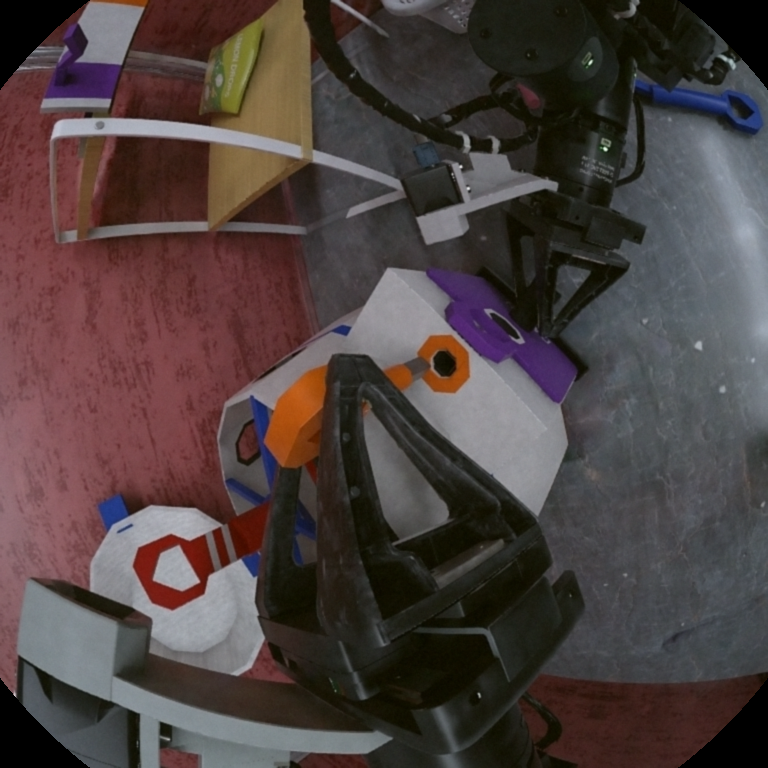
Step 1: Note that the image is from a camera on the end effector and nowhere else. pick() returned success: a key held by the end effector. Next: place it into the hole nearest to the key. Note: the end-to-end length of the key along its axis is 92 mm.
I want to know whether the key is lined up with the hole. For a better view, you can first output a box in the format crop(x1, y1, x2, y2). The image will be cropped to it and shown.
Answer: crop(380, 290, 490, 400)
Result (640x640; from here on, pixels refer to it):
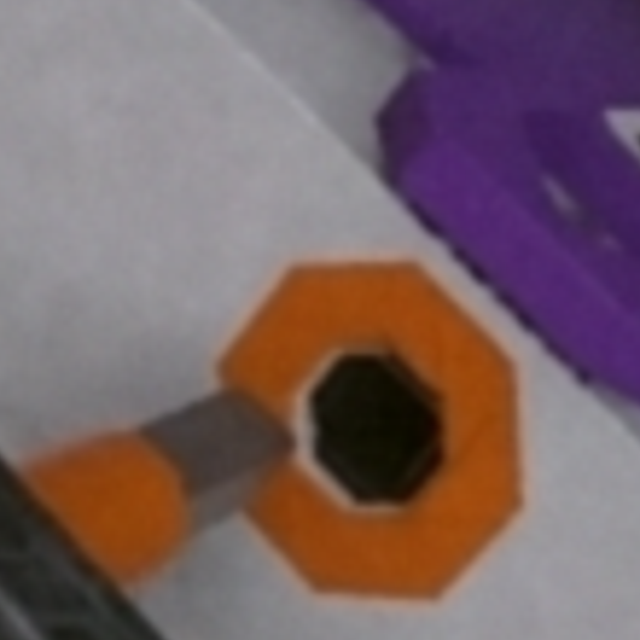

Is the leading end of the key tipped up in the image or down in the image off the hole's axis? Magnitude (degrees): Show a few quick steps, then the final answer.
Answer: Leading end at (260, 436)
20 mm back along its center line: (137, 496)
If it were straight, that would be at (132, 477)
The difference has a component of 20.1 px down in the image
At about 12.34 px/mm, that's 20.1 / 12.34 = 1.6 mm
Its back end leans asin(1.6 / 20) = 5° that way, so its leading end points up in the image
Answer: 5° up

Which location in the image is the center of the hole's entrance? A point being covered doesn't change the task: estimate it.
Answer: (364, 432)

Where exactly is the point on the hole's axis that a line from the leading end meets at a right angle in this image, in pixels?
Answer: (295, 455)

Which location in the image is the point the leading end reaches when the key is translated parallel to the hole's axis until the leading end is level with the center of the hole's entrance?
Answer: (330, 414)
